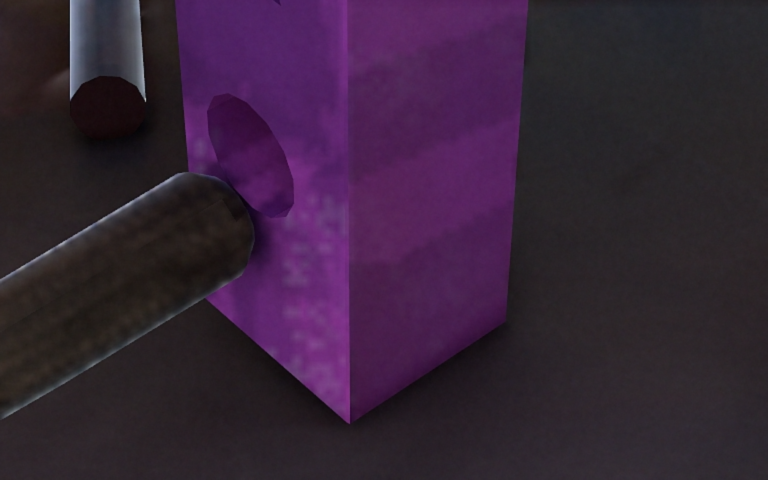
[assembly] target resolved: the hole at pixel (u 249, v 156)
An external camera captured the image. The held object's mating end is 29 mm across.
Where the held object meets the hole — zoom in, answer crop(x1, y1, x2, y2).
crop(0, 60, 380, 440)
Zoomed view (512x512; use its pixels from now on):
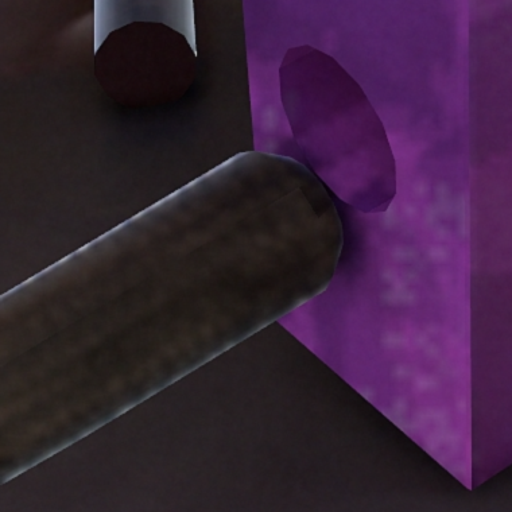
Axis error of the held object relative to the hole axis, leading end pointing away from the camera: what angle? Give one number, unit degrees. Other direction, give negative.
-1
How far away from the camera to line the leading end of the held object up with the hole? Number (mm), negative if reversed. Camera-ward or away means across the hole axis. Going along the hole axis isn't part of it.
-19
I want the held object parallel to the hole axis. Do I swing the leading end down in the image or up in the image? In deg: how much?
1 degree down
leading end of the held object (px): (308, 205)
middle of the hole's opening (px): (336, 130)
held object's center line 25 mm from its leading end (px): (197, 272)
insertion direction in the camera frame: [0.75, -0.46, 0.48]
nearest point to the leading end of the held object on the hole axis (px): (324, 137)
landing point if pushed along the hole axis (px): (320, 198)
